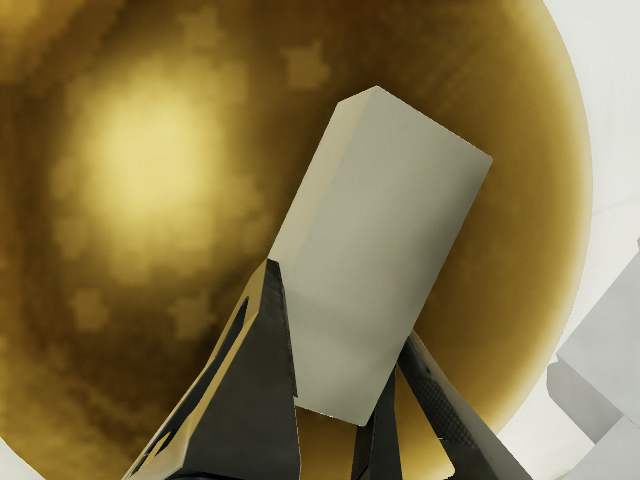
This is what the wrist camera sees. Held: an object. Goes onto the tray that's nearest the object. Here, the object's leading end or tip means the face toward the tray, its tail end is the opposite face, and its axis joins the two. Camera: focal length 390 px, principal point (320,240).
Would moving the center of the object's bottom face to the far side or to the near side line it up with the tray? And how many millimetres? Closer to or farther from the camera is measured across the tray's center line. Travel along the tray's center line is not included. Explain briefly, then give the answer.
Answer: Leading end at (337,248), tray at (305,225)
Gap along the axis ≈ 2.3 mm
Pushed straight on, it lands at (335,247)
Its miss has a component of 35.7 px to the far side
Scale that way ≈ 2.3 px/mm
Offset = 35.7 / 2.3 = 15.5 mm
Answer: near side, 15.5 mm
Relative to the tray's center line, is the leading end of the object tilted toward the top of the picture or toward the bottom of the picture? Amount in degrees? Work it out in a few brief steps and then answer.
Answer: Leading end at (337,248)
30 mm back along its center line: (371,264)
If it were straight, that would be at (371,262)
The difference has a component of 1.9 px toward the bottom of the picture
At about 2.98 px/mm, that's 1.9 / 2.98 = 0.6 mm
Its tail end leans asin(0.6 / 30) = 1° that way, so its leading end points toward the top of the picture
Answer: up, 1 degree
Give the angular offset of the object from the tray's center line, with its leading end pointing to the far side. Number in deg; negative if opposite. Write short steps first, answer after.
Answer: Leading end at (337,248)
30 mm back along its center line: (371,264)
If it were straight, that would be at (371,262)
The difference has a component of 0.8 px to the far side
At about 2.62 px/mm, that's 0.8 / 2.62 = 0.3 mm
Its tail end leans asin(0.3 / 30) = 1° that way, so its leading end points to the near side
Answer: -1
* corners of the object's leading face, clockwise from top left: (341,95), (441,161), (334,384), (219,347)
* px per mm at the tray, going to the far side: 2.4
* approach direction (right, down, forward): [-0.34, -0.14, 0.93]
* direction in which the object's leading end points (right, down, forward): [-0.34, -0.16, 0.93]
